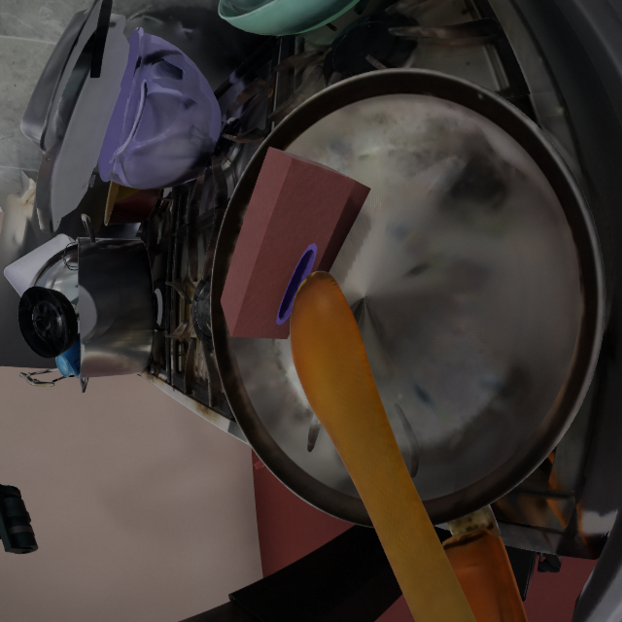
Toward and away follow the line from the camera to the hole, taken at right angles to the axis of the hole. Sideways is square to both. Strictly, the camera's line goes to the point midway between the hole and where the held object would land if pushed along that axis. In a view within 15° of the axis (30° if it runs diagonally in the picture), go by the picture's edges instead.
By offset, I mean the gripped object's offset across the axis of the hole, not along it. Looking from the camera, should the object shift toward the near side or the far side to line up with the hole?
Near side
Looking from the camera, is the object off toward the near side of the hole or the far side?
Far side
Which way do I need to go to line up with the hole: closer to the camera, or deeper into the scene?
Closer to the camera.
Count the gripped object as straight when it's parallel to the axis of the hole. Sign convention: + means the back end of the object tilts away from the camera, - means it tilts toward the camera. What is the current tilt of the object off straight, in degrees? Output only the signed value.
-9
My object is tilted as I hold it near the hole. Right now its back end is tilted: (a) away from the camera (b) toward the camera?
b
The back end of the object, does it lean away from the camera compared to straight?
No
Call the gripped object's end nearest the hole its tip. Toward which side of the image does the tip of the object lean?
Right
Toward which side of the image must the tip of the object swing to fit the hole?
Left
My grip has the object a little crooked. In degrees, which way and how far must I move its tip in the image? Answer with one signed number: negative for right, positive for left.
5°
